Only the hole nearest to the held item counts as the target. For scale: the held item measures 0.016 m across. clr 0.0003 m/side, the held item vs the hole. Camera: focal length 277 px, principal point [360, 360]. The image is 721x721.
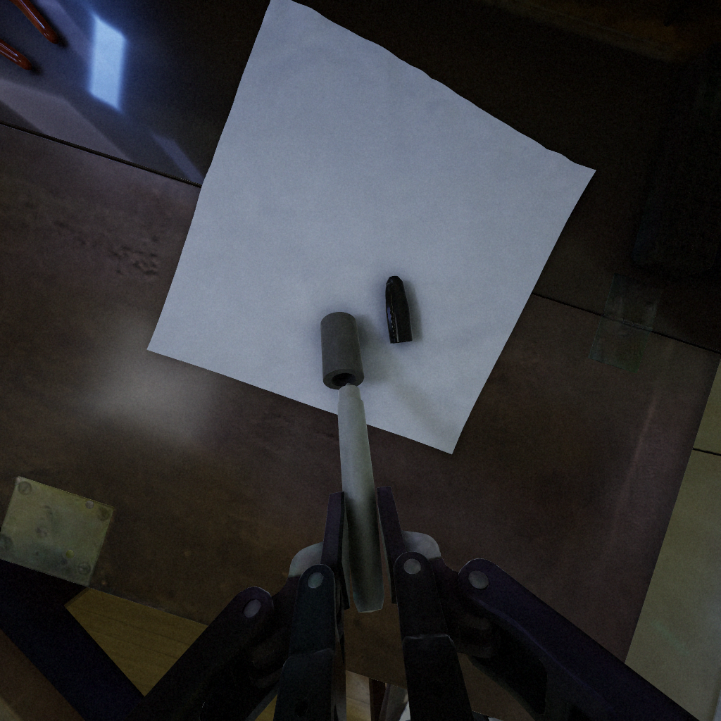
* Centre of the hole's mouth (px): [343, 379]
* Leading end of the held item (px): [348, 383]
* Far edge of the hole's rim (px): [344, 386]
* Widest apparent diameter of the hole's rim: 25 px
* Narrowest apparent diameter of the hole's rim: 13 px
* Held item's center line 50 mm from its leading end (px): [355, 460]
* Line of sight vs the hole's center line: 59 deg
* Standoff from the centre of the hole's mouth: 4.8 mm
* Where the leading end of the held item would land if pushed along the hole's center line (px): [347, 377]
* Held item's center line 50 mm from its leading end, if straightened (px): [356, 464]
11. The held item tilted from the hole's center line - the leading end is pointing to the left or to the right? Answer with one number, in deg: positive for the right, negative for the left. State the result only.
1
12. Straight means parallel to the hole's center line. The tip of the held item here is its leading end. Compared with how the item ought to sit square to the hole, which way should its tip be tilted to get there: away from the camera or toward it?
Toward it
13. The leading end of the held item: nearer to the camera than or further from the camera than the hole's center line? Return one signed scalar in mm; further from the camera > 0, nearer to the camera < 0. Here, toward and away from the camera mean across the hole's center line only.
-3.2
